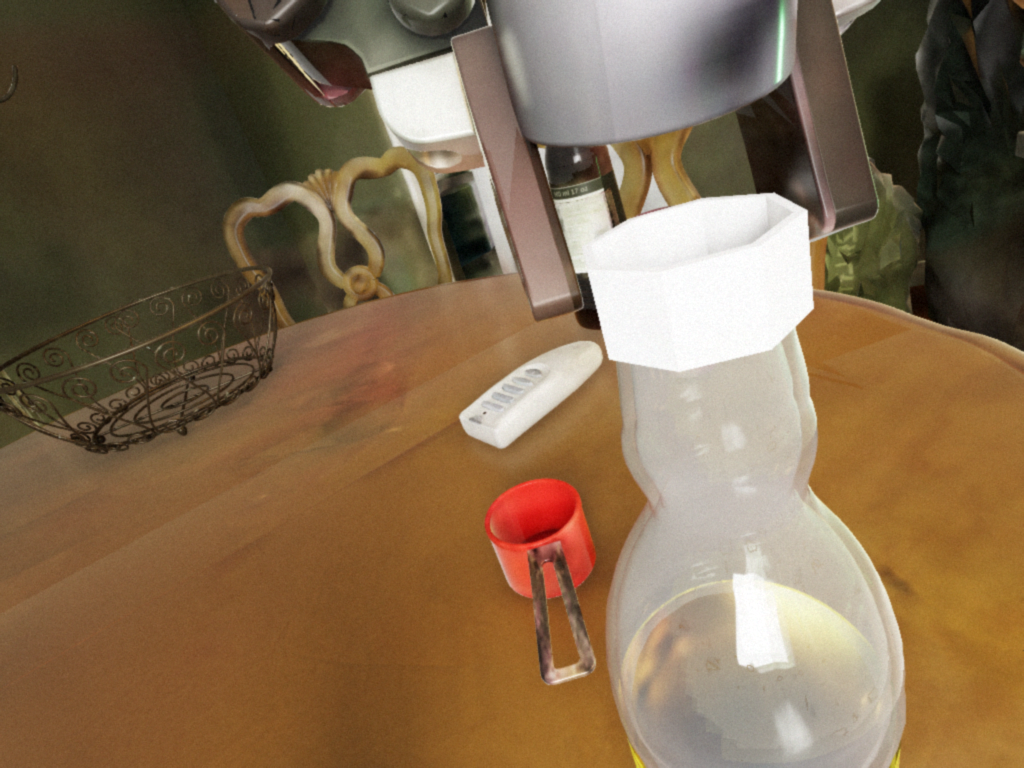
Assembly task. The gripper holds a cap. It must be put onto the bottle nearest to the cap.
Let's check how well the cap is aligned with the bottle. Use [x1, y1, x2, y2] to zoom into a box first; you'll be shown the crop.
[440, 0, 900, 460]
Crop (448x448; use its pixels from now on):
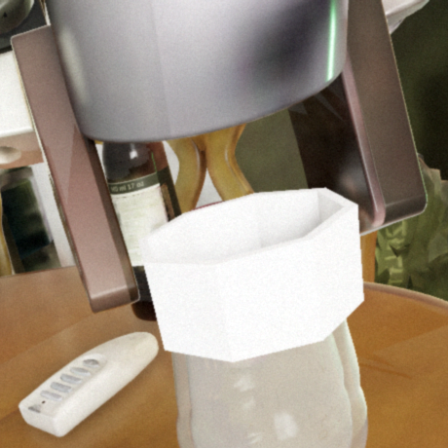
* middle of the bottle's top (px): [237, 223]
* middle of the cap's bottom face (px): [202, 95]
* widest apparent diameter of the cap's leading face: 276 px
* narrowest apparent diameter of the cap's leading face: 70 px
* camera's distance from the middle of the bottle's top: 8.8 cm
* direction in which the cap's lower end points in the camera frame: [0.25, 0.77, 0.58]
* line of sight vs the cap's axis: 76°
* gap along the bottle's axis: 17.4 mm
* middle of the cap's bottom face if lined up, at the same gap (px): [216, 93]
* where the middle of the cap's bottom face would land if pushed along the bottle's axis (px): [224, 220]
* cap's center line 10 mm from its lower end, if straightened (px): [188, 10]

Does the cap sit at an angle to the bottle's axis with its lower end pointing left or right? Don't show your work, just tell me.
left

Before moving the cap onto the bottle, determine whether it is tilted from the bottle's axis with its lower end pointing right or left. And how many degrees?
left, 3°

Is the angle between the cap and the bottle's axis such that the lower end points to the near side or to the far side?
far side

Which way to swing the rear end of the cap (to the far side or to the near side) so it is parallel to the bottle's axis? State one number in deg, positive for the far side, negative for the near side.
9

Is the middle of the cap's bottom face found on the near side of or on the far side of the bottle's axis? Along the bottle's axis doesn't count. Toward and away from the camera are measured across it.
far side
